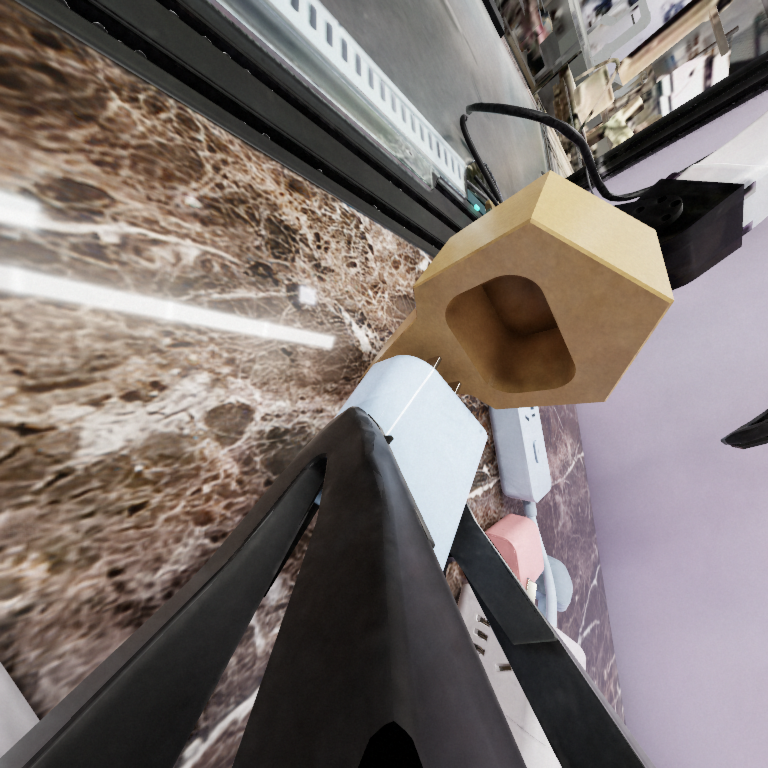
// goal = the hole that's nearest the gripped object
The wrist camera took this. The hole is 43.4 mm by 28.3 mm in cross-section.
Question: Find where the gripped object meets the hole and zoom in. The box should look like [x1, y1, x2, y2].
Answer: [280, 170, 660, 550]
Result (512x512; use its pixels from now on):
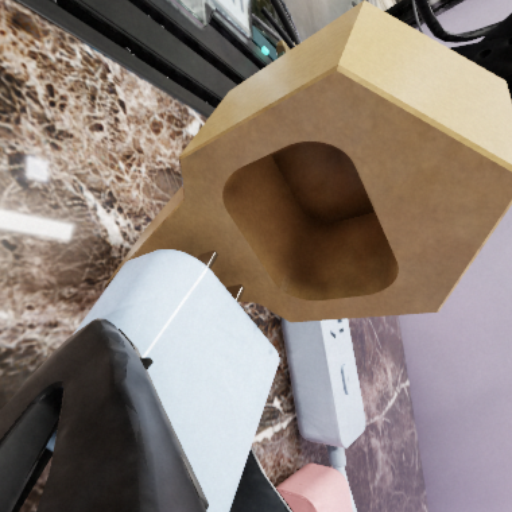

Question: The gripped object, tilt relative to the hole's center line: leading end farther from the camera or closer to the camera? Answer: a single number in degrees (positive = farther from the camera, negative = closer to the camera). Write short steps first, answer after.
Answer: Leading end at (222, 270)
30 mm back along its center line: (173, 365)
If it were straight, that would be at (177, 365)
The difference has a component of 1.8 px farther from the camera
At about 1.93 px/mm, that's 1.8 / 1.93 = 0.9 mm
Its back end leans asin(0.9 / 30) = 2° that way, so its leading end points closer to the camera
So: -2

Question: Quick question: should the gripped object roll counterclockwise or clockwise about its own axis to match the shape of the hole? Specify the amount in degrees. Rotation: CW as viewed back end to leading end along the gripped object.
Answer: 3° clockwise

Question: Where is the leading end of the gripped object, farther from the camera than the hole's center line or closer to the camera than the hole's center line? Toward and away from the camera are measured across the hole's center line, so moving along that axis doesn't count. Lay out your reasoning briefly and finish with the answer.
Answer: Leading end at (222, 270), hole at (306, 235)
Gap along the axis ≈ 7.0 mm
Pushed straight in, it lands at (230, 253)
Its miss has a component of 40.5 px farther from the camera
Scale that way ≈ 2.96 px/mm
Offset = 40.5 / 2.96 = 13.7 mm
So: Farther

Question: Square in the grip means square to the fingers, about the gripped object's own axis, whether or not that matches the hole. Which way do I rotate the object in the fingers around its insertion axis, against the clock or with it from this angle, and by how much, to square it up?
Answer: With the clock, 4°

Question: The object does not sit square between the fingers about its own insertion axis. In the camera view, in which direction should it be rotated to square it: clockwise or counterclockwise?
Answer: Clockwise
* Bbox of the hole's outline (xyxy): [223, 141, 398, 300]
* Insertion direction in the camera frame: [0.45, -0.72, 0.53]
